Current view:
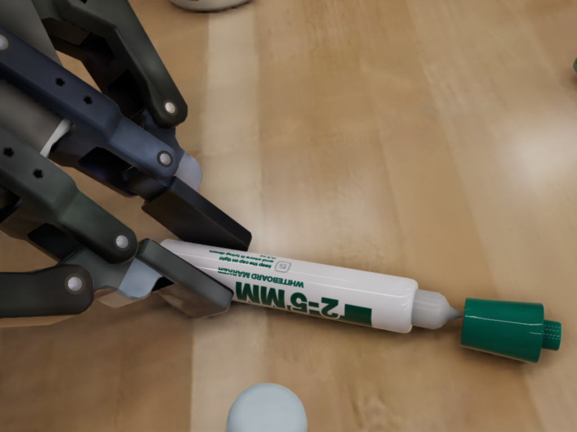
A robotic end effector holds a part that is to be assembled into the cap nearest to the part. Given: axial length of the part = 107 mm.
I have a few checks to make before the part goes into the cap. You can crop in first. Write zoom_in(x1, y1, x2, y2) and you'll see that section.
zoom_in(320, 232, 520, 432)
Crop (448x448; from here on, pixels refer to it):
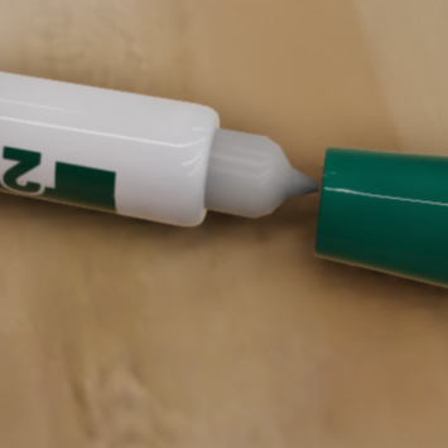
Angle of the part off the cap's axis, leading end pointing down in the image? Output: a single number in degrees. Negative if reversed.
1
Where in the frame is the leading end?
(319, 187)
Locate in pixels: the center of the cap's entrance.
(320, 200)
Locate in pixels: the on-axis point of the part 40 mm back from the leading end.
(41, 138)
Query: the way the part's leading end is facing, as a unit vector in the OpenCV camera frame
[0.94, 0.13, -0.31]
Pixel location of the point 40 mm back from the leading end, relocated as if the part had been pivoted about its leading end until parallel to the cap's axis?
(40, 144)
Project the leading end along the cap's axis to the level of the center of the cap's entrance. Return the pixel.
(321, 188)
